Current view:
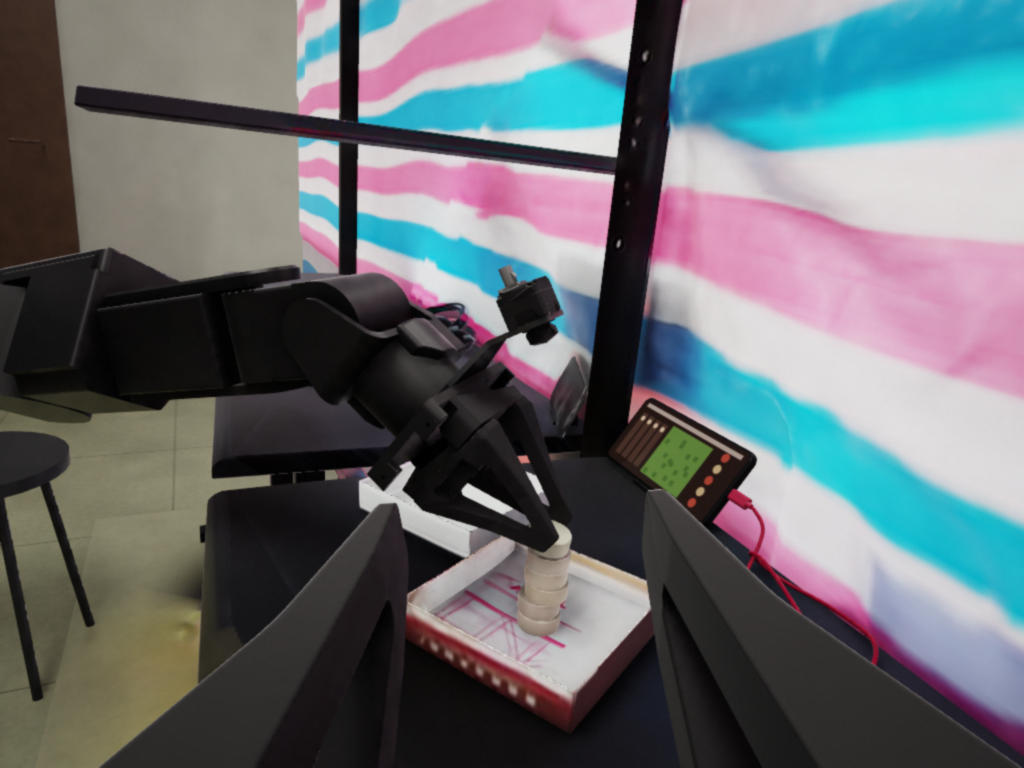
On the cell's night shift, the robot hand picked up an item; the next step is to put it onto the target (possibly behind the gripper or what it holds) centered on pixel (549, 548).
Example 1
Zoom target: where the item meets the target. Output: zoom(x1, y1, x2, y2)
zoom(500, 500, 600, 600)
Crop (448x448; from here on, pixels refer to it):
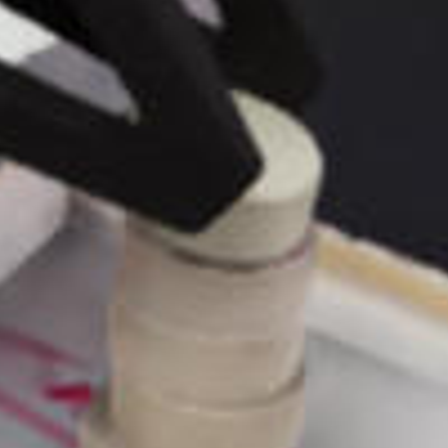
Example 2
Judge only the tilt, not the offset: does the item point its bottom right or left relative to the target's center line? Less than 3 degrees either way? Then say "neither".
Left
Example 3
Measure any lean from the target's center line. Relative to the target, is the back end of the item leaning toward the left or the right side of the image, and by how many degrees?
Toward the right side, 9 degrees
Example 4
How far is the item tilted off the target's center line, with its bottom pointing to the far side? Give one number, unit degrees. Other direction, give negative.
+3
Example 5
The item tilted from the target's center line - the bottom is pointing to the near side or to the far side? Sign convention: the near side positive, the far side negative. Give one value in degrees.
-3
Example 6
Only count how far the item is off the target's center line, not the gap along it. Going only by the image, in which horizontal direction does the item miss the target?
Leftward
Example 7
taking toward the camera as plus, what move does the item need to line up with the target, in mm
-6.9 mm
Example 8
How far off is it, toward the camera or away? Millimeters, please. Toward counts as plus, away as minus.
+6.9 mm
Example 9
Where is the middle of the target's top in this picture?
[221, 219]
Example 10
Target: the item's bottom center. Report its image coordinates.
[207, 204]
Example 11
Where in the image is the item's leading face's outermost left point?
[111, 178]
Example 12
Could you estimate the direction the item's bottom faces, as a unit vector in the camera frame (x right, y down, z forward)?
[-0.23, 0.91, 0.33]
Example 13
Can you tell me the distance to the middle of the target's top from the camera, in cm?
42.2 cm
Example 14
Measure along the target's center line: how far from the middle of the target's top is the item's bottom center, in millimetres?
6.0 mm
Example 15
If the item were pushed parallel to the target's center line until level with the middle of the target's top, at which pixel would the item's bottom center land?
[203, 243]
